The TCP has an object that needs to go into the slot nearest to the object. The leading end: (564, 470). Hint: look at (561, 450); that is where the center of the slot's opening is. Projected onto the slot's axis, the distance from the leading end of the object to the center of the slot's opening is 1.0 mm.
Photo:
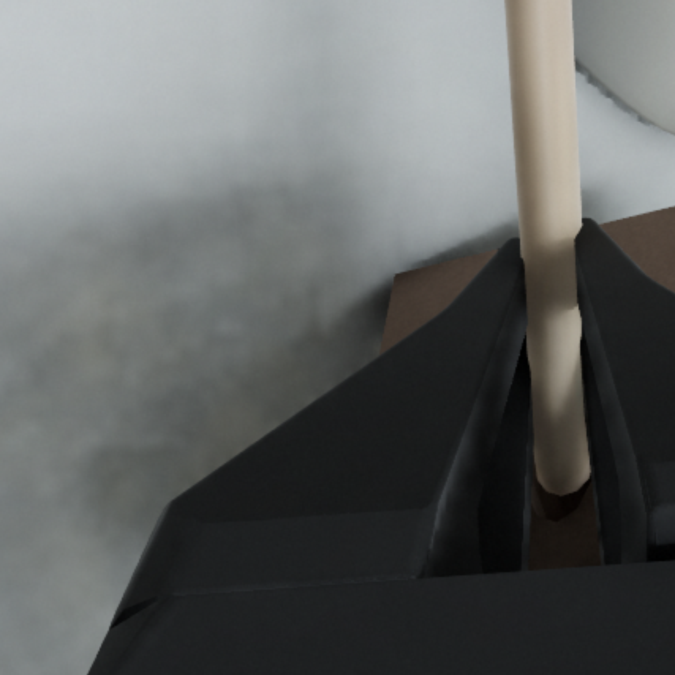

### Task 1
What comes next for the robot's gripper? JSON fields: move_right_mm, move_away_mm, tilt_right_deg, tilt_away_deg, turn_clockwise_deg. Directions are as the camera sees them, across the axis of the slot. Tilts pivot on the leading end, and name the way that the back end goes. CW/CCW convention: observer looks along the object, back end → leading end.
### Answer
{"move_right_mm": 0.4, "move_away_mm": 5.2, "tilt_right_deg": -13, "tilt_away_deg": -11, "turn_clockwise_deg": 0}
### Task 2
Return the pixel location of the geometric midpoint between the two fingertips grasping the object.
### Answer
(552, 261)
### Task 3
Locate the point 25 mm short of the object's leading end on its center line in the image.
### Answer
(556, 322)
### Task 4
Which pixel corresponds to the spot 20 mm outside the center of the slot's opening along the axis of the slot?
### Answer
(530, 357)
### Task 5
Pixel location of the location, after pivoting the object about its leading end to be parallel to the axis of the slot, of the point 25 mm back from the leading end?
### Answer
(524, 348)
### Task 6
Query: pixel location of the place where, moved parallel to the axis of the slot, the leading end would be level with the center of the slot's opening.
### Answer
(566, 474)
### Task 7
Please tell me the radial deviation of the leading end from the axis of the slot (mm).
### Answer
5.2
